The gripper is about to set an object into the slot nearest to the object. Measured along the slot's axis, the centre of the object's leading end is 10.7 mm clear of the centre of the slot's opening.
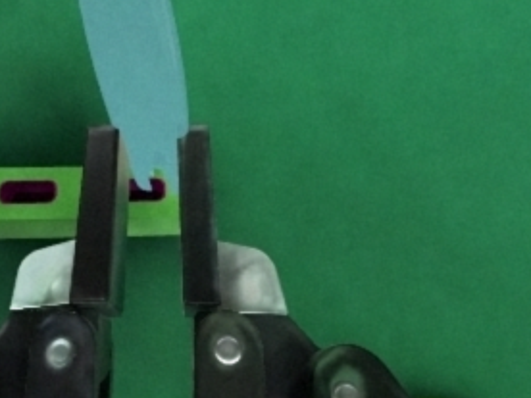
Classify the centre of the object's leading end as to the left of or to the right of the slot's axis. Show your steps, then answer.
Leading end at (162, 183), slot at (136, 189)
Gap along the axis ≈ 10.7 mm
Pushed straight in, it lands at (161, 192)
Its miss has a component of 24.6 px right
Scale that way ≈ 2.94 px/mm
Offset = 24.6 / 2.94 = 8.4 mm
So: Right
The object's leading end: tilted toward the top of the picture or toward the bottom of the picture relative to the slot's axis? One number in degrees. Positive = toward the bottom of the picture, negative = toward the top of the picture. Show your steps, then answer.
Leading end at (162, 183)
50 mm back along its center line: (150, 127)
If it were straight, that would be at (170, 124)
The difference has a component of 2.7 px toward the bottom of the picture
At about 4.14 px/mm, that's 2.7 / 4.14 = 0.7 mm
Its rear end leans asin(0.7 / 50) = 1° that way, so its leading end points toward the top of the picture
So: -1
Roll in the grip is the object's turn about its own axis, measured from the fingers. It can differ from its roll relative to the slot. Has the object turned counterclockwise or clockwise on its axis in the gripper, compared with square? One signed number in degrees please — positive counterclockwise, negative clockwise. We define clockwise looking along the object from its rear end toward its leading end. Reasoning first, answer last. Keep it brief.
Across its leading end, its midline runs from (138, 180) to (187, 187)
Square in the fingers, that would run from (137, 184) to (187, 183)
So it's rolled about 10° clockwise
So: -10
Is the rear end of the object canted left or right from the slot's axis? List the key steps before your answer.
Leading end at (162, 183)
50 mm back along its center line: (150, 127)
If it were straight, that would be at (170, 124)
The difference has a component of 19.8 px left
At about 4.45 px/mm, that's 19.8 / 4.45 = 4.4 mm
Its rear end leans asin(4.4 / 50) = 5° that way, so its leading end points right
So: Left
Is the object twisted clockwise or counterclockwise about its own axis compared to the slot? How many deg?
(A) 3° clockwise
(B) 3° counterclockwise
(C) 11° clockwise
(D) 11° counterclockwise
C
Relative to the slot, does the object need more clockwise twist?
No.
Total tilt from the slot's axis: 5°
